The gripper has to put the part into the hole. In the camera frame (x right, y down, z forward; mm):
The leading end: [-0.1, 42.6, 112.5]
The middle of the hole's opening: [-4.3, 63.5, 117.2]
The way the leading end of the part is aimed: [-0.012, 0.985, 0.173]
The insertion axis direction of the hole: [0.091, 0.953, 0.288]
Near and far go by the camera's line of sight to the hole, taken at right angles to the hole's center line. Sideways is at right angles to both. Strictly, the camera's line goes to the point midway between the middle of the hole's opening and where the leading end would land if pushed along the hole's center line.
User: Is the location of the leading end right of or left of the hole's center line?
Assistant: right
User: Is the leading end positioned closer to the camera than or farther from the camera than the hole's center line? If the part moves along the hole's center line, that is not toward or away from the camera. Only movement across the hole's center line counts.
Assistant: farther
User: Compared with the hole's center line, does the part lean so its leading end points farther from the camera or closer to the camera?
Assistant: closer
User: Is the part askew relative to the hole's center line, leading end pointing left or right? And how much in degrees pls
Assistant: left, 7°
